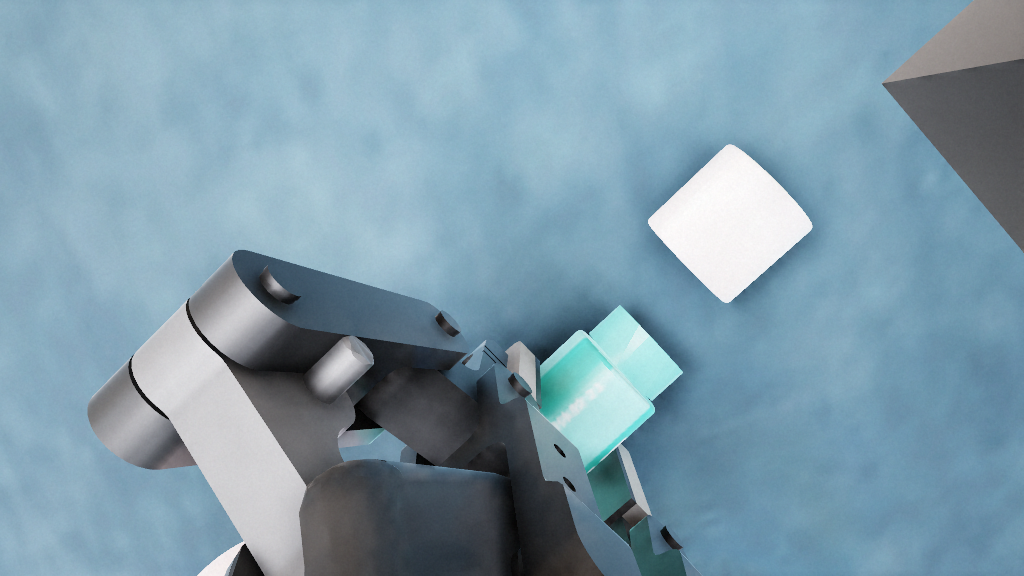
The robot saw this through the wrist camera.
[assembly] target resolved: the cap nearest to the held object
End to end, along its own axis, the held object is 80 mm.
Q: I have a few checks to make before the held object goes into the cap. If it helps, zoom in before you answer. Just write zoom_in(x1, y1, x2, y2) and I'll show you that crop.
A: zoom_in(510, 130, 890, 510)
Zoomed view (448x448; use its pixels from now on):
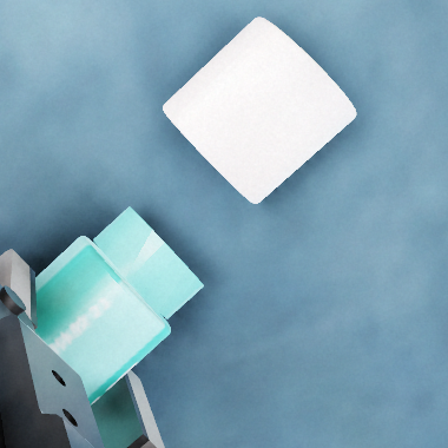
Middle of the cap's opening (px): (207, 156)
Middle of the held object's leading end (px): (166, 245)
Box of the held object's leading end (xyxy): [129, 206, 204, 285]
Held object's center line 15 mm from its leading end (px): (110, 297)
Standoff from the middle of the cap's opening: 17.5 mm
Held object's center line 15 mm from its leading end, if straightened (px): (110, 295)
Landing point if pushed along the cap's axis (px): (234, 184)

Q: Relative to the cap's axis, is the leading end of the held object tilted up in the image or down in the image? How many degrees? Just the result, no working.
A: 0.6° up

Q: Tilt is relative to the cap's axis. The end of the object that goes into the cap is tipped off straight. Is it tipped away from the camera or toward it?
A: away

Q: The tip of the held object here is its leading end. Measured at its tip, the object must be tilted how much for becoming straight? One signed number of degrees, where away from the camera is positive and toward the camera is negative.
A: -8.9°

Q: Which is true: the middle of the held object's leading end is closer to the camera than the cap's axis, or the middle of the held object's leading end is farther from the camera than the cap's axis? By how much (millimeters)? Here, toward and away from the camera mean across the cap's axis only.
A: Unclear from this view: probably between 12.0 mm closer and 7.0 mm farther. A closer look or another angle would help.
